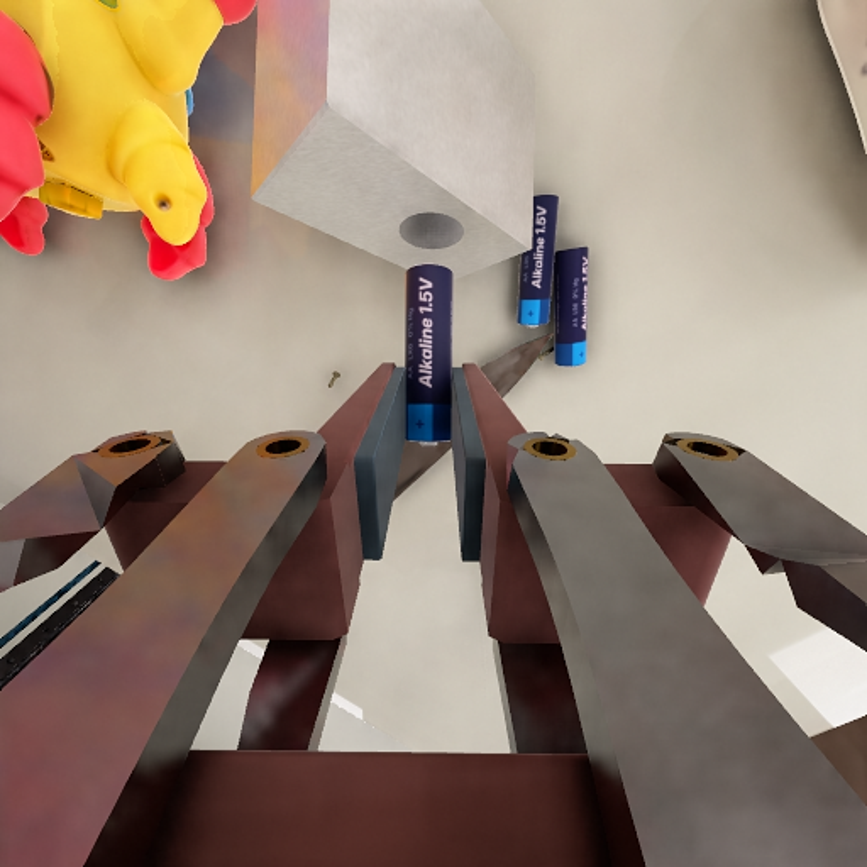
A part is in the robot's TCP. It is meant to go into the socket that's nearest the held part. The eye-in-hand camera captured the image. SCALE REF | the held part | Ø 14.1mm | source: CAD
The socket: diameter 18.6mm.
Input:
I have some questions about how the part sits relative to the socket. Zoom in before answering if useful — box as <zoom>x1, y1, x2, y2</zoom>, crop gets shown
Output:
<zoom>230, 110, 580, 460</zoom>
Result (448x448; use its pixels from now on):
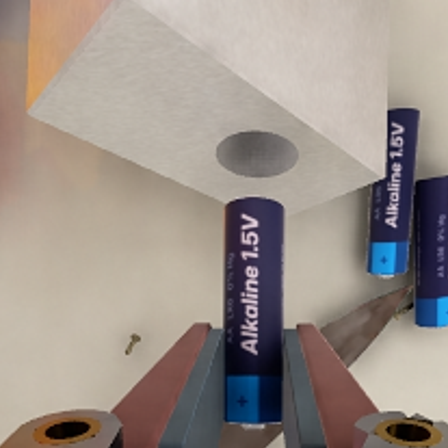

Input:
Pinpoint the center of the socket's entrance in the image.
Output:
(257, 156)

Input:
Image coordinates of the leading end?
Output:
(254, 207)

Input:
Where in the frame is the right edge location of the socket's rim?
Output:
(298, 157)

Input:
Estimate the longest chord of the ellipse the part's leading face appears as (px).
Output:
62

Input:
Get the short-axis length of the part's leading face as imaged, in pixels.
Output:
23

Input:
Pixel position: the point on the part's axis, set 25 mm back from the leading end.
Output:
(253, 318)

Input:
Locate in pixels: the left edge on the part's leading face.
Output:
(223, 207)

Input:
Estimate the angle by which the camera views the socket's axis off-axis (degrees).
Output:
60

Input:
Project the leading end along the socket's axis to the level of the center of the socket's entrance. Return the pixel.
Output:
(255, 159)

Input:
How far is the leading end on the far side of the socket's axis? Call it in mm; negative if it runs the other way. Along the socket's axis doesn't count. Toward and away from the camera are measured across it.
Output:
+1

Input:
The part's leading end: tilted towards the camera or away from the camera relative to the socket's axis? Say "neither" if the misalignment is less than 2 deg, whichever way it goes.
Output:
Towards

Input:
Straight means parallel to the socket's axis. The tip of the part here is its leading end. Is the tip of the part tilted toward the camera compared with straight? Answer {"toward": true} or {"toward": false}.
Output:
{"toward": true}

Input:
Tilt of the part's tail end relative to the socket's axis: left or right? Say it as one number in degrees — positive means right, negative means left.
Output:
+1
